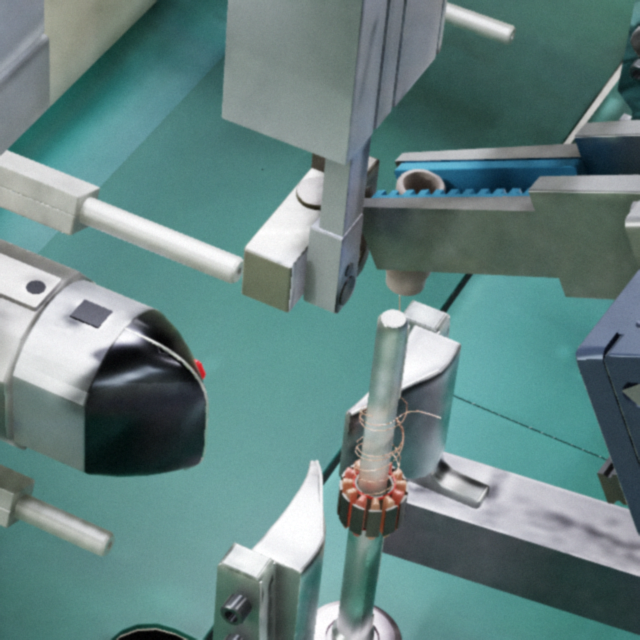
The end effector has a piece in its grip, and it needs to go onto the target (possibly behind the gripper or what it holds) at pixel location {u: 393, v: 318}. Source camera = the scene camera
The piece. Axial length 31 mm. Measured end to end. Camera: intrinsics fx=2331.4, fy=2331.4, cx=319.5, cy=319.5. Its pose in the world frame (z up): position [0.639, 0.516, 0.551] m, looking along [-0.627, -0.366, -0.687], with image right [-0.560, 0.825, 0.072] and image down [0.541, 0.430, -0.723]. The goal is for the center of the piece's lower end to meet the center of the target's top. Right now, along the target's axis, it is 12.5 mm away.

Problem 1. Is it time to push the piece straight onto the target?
Not yet. Move the piece 2 mm left and 1 mm to the far side. Then guide it straight on.

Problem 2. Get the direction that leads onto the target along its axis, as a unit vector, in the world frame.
[0.00, 0.00, -1.00]

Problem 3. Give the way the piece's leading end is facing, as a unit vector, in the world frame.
[-0.01, -0.03, -1.00]

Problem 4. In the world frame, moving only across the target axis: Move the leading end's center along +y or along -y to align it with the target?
-y
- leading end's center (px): [405, 282]
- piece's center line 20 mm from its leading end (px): [415, 218]
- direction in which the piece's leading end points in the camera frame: [-0.09, 0.70, 0.71]
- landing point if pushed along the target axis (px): [400, 321]
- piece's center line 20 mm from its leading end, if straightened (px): [413, 217]
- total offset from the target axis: 2 mm
